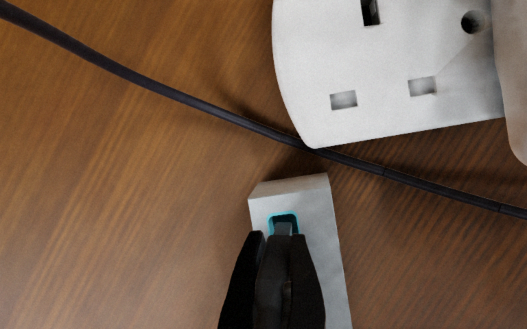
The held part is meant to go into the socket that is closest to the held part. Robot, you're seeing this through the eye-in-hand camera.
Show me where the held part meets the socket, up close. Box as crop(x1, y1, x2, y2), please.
crop(150, 139, 340, 329)
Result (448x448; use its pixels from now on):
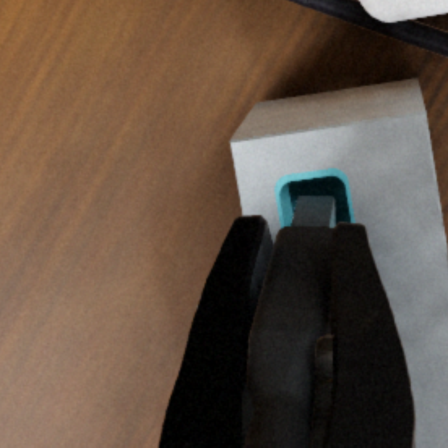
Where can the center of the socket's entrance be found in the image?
(320, 237)
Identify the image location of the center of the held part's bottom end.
(317, 242)
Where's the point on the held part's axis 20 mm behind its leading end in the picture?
(301, 323)
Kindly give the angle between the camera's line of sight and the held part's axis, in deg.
25
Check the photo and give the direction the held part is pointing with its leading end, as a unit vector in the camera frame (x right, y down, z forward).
[0.12, -0.28, 0.95]
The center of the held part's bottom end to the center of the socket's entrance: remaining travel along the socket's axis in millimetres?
2.3 mm
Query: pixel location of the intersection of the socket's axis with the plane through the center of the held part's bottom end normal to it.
(319, 242)
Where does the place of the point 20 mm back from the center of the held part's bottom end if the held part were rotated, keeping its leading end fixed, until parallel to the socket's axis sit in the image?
(307, 293)
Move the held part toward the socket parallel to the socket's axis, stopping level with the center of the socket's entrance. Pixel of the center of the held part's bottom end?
(318, 237)
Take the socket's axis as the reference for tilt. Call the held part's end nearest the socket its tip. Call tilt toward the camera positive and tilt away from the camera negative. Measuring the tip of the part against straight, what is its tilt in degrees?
+10°
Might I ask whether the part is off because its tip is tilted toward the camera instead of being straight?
Yes
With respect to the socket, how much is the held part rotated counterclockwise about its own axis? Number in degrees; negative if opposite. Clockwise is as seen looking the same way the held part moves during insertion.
-9
